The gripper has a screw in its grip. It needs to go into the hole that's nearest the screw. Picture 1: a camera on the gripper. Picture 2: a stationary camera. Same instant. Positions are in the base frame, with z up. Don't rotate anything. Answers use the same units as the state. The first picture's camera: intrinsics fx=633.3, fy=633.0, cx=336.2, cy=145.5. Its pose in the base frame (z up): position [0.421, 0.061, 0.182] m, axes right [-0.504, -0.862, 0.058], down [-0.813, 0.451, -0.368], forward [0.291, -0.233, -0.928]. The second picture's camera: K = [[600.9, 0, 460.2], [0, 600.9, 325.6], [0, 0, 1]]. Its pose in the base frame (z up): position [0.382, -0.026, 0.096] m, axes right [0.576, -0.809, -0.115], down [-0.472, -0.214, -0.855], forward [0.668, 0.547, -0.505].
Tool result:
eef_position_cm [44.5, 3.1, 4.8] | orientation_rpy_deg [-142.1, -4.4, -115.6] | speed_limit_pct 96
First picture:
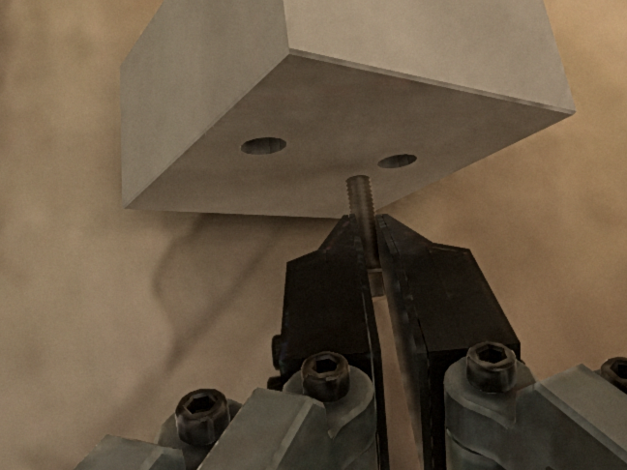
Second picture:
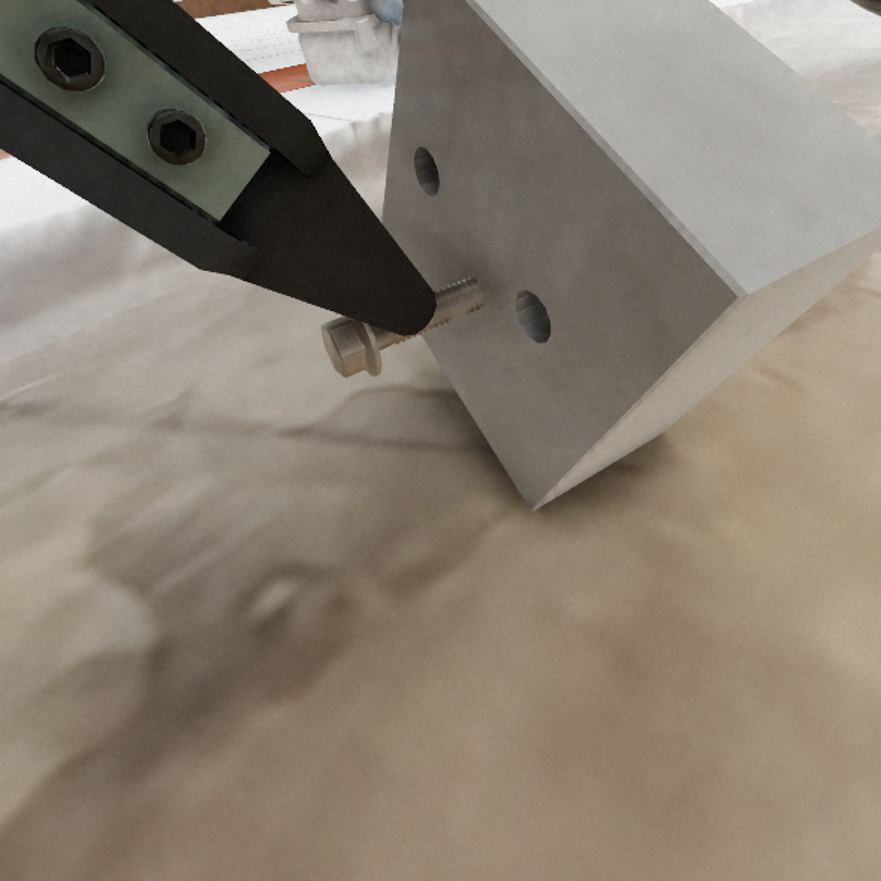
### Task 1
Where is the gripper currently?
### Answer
[44.5, 3.1, 4.8]

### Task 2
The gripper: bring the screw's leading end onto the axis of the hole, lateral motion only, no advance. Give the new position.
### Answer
[44.1, 2.2, 4.6]
